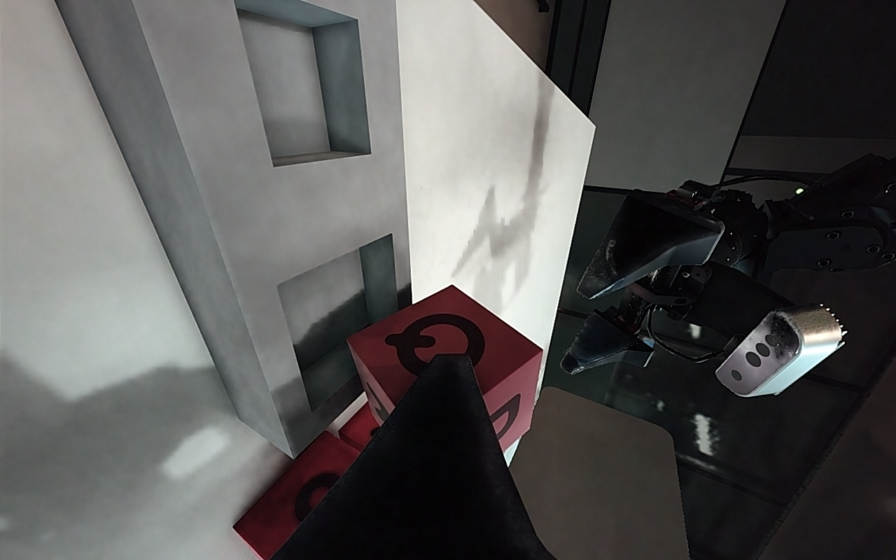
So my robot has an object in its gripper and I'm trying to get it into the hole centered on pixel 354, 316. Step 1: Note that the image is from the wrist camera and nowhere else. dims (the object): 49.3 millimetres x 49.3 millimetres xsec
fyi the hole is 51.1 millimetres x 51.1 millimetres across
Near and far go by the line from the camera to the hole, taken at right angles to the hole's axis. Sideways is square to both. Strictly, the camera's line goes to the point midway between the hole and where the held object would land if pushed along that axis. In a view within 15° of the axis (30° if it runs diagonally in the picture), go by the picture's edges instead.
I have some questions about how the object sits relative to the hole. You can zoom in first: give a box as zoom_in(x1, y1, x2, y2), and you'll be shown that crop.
zoom_in(150, 120, 520, 490)
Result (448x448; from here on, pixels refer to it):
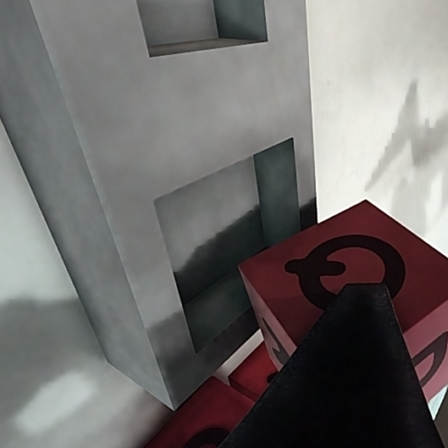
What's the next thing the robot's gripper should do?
Swing the object's back end 19° toward the top of the picture and 13° to the far side, pivoting on its leading end. Twist it 9° clockwise, as seen from its back end. Shift the object 4.1 mm toward the top of the picture and 31.2 mm to the near side. Then slide it straight in.
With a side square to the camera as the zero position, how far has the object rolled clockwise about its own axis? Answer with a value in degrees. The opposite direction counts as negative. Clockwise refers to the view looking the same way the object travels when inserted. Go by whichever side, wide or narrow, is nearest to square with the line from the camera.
21
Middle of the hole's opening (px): (247, 238)
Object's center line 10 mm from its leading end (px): (331, 295)
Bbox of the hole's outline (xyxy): [152, 136, 303, 354]
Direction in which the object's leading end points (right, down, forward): [-0.61, -0.44, 0.66]
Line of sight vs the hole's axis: 51°
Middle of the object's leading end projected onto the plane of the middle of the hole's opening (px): (292, 269)
